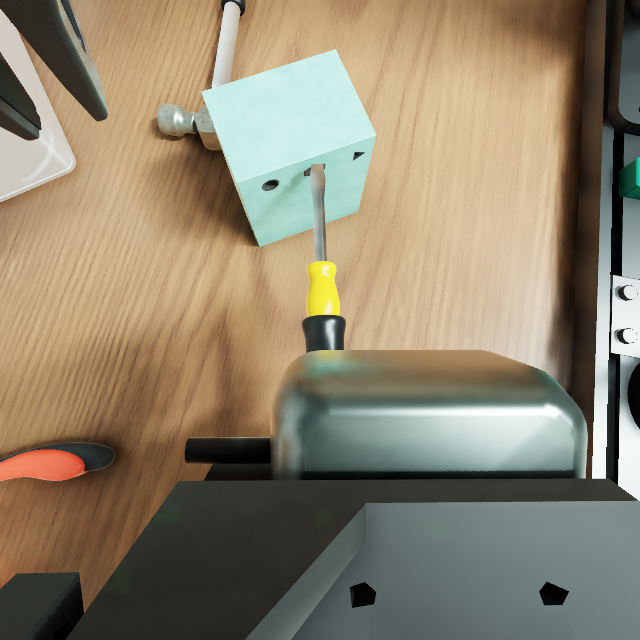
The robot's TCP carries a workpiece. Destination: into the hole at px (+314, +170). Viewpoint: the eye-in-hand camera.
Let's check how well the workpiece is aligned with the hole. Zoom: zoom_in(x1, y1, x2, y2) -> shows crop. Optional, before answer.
zoom_in(260, 130, 380, 250)
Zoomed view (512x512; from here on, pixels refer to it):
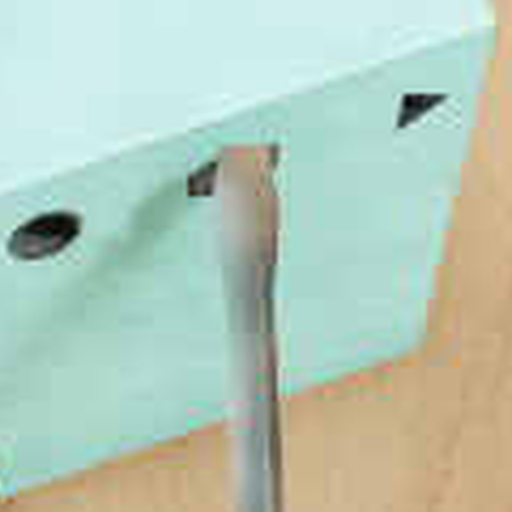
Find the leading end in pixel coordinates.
[243, 147]
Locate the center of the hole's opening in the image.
[233, 170]
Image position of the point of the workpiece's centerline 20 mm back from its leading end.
[250, 329]
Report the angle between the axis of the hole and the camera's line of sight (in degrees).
60
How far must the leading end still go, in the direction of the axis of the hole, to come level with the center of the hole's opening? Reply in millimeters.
4 mm
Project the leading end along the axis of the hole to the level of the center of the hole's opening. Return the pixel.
[229, 116]
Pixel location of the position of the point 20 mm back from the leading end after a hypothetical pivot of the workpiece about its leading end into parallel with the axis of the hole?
[316, 316]
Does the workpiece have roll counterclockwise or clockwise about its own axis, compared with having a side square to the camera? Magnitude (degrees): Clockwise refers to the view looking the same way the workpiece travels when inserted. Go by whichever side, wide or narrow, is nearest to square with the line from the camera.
Can't tell exactly from this view: somewhere between 16° clockwise and 14° counterclockwise. A closer look or another angle would help.
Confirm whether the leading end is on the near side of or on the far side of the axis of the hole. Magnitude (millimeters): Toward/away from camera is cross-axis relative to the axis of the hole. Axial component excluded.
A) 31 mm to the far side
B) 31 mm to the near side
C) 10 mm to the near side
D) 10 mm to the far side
C
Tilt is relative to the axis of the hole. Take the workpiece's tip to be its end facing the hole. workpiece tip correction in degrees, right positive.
-19
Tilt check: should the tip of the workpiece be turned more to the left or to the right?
left
